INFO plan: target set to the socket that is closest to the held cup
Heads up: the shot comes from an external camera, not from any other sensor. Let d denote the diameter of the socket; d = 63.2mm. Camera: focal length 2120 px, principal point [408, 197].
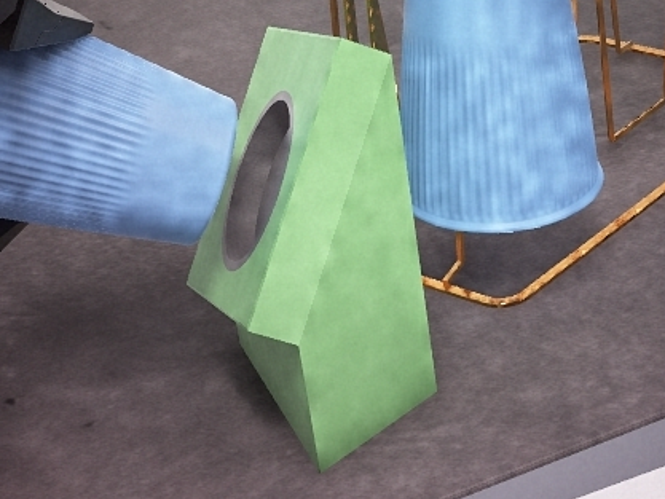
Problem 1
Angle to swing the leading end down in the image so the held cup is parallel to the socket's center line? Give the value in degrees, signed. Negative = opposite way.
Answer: 1
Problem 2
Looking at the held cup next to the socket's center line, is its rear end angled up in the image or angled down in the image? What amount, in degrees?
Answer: down, 1°
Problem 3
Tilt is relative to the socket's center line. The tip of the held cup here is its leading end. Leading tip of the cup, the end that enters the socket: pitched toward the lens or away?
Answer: Toward the lens
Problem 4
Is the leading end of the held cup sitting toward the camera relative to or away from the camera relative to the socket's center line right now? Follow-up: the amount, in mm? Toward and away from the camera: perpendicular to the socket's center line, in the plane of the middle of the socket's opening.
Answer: Unclear from this view: probably between 1 mm away and 12 mm away. I'd look again from closer, or from another side.
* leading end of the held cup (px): [213, 173]
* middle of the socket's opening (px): [257, 180]
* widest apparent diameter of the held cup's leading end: 152 px
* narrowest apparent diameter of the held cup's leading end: 29 px
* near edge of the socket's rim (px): [278, 187]
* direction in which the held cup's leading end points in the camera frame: [0.92, 0.27, 0.28]
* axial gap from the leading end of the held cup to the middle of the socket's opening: 15 mm
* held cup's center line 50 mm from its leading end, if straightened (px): [85, 134]
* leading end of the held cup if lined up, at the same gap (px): [218, 168]
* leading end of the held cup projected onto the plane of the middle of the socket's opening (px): [251, 184]
